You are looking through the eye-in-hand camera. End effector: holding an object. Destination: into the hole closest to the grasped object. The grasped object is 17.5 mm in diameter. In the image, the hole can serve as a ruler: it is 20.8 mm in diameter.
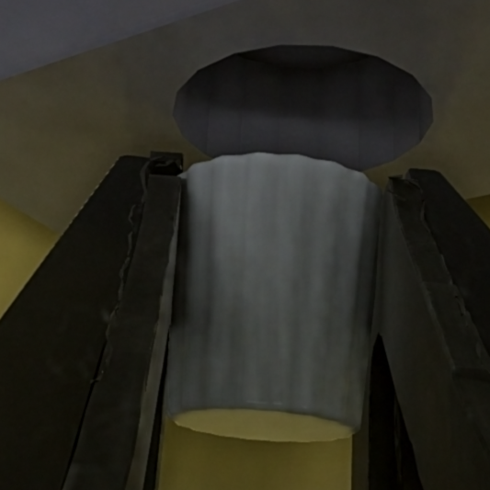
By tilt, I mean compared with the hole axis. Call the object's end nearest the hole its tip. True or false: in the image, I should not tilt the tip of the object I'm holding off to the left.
False

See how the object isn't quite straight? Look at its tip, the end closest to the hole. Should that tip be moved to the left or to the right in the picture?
Left

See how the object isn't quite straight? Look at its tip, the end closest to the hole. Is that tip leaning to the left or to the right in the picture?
Right

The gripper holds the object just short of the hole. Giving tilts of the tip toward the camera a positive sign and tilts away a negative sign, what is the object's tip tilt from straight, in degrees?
+5°

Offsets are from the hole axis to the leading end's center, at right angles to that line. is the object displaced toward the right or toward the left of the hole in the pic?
toward the left

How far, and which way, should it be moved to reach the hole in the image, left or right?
1.8 mm right

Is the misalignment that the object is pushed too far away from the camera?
Yes
